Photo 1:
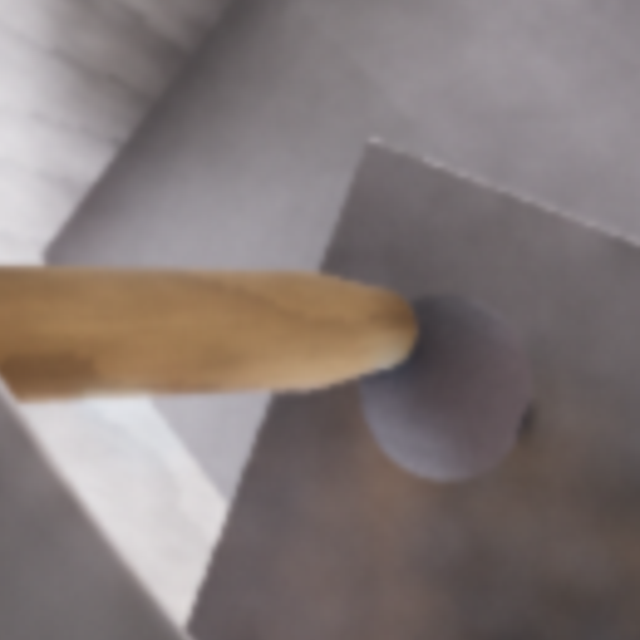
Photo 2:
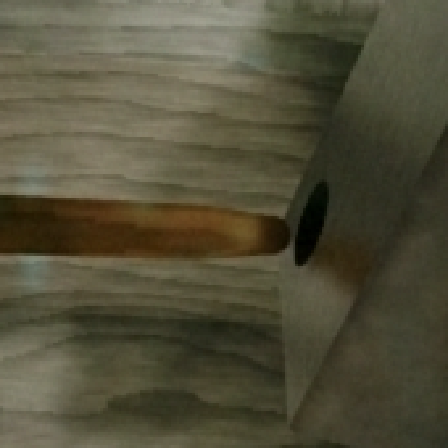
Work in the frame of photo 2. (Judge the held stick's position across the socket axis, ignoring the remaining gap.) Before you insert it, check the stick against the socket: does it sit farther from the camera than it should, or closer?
Farther
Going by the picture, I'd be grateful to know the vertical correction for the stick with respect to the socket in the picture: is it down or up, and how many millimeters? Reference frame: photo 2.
Up, 1.7 mm
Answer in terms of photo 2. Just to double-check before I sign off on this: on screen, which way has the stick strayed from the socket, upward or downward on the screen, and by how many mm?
Downward, 1.7 mm
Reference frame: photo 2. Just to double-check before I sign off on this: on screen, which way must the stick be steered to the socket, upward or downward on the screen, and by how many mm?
Upward, 1.7 mm
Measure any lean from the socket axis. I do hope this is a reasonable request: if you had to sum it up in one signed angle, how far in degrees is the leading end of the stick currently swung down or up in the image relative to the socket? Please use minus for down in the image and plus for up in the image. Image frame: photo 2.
+13°
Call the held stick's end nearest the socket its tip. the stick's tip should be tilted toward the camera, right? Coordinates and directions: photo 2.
yes
